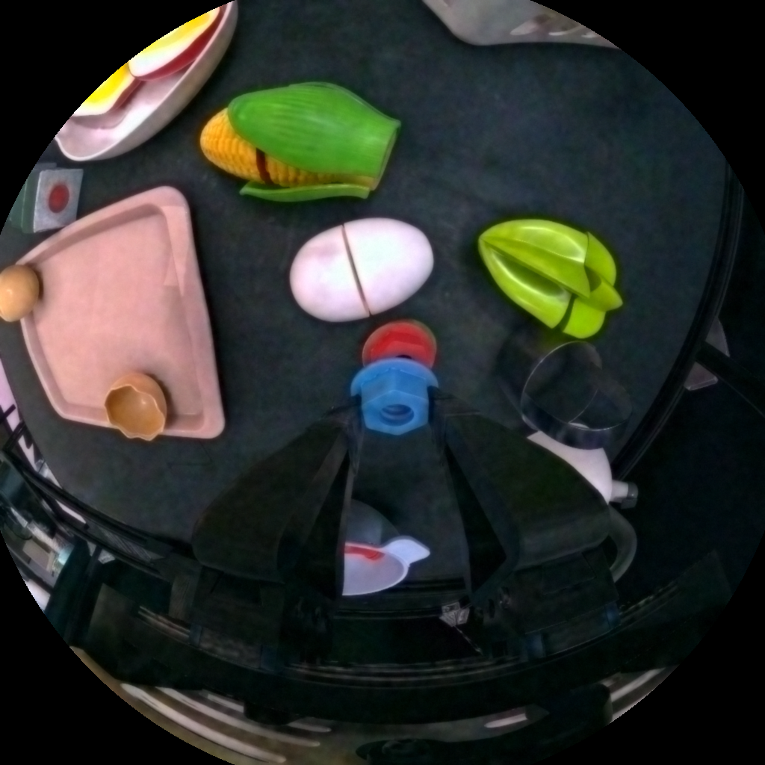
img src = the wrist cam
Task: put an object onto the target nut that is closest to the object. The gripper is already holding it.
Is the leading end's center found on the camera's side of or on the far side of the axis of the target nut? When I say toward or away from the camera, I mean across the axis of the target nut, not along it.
Far side
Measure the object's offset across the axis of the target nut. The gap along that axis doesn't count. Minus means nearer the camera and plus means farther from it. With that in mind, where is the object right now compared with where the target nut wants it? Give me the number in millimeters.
+1.1 mm
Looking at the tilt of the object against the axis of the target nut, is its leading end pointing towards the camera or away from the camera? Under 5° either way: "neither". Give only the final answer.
Towards
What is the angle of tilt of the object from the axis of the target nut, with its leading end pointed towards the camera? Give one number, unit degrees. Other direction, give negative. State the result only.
14
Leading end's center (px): [394, 389]
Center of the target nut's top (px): [402, 368]
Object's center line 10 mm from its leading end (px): [395, 409]
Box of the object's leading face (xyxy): [350, 356, 437, 415]
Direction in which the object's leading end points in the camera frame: [-0.02, -0.72, 0.70]
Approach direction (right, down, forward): [-0.07, -0.51, 0.85]
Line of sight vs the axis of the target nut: 29°
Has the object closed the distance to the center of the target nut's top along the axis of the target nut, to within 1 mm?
No
